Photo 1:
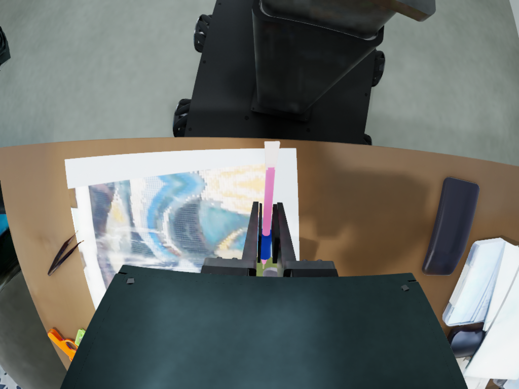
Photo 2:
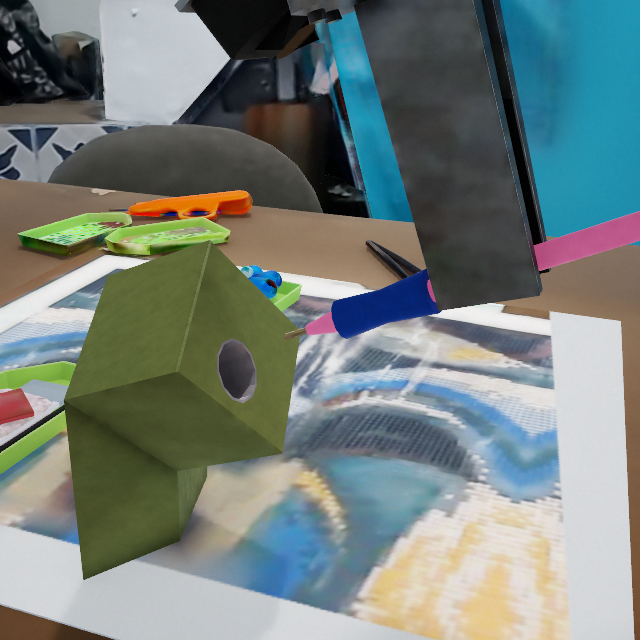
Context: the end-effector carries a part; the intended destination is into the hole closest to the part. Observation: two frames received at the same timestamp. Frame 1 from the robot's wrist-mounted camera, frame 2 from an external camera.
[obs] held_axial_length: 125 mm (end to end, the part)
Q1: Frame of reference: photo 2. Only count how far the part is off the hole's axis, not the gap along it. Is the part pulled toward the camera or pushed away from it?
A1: pushed
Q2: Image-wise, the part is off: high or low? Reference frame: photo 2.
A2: High
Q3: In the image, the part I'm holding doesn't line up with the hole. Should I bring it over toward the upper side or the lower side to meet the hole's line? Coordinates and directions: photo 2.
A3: lower
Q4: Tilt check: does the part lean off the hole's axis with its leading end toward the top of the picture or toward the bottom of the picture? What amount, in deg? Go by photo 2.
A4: down, 3 degrees
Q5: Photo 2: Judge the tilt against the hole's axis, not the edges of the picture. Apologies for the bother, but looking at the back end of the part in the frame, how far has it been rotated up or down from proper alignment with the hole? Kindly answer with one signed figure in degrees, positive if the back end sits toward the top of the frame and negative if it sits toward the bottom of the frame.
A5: +3°
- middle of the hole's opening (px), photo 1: (272, 274)
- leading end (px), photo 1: (263, 268)
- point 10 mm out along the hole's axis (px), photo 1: (272, 267)
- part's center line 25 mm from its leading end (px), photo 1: (264, 250)
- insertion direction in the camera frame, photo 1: [-0.03, 0.83, 0.56]
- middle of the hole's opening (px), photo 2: (237, 370)
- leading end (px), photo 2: (285, 337)
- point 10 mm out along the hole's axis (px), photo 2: (266, 363)
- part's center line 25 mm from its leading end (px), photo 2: (361, 313)
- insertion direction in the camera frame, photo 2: [-0.85, 0.22, 0.47]
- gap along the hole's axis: 13.4 mm
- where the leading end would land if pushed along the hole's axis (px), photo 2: (247, 346)
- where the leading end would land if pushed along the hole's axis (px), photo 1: (262, 276)
